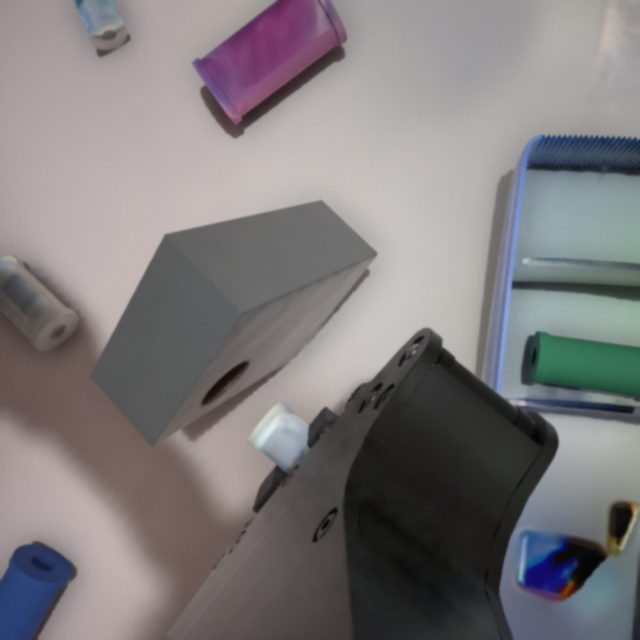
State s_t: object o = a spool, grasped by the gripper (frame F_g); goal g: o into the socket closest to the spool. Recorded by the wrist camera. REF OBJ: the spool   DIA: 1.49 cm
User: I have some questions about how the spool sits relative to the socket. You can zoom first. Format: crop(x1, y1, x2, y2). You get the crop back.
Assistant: crop(170, 340, 330, 500)
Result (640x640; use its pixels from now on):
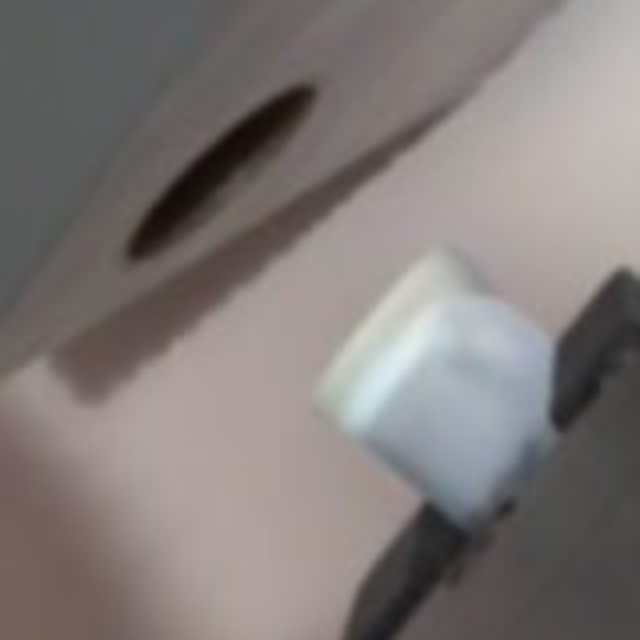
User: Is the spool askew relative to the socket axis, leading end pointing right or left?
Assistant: Left
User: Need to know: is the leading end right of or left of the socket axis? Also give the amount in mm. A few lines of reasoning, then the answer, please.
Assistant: Leading end at [380, 325], socket at [222, 173]
Gap along the axis ≈ 15.3 mm
Pushed straight in, it lands at [233, 169]
Its miss has a component of 10.1 px right
Scale that way ≈ 14.42 px/mm
Offset = 10.1 / 14.42 = 0.7 mm
=> Right, 0.7 mm
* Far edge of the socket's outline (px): [240, 191]
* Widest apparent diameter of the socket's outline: 254 px
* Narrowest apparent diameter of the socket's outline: 53 px
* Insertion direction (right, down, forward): [-0.70, -0.69, 0.18]
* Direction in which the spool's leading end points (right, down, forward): [-0.77, -0.61, 0.16]
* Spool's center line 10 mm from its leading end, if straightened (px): [479, 430]
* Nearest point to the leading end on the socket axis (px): [371, 330]
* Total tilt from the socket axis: 6°
